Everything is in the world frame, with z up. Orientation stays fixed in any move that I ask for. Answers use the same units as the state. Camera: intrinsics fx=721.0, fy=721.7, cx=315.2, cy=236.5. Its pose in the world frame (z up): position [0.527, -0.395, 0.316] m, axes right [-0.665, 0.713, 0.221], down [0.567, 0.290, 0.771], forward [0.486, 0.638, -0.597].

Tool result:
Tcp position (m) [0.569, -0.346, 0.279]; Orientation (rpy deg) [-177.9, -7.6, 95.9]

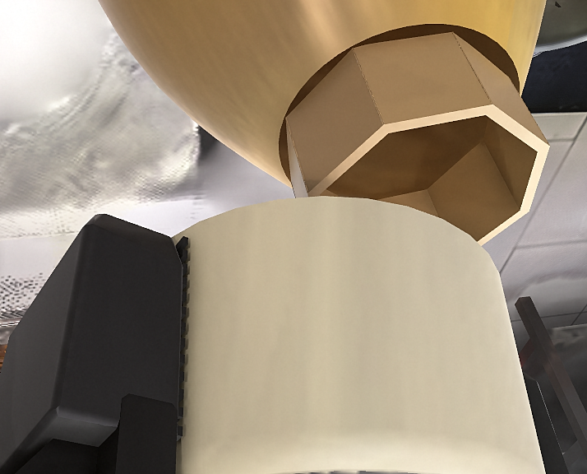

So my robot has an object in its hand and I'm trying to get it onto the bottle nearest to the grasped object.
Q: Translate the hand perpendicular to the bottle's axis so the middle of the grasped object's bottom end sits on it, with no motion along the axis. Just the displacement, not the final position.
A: [-0.008, 0.016, 0.000]
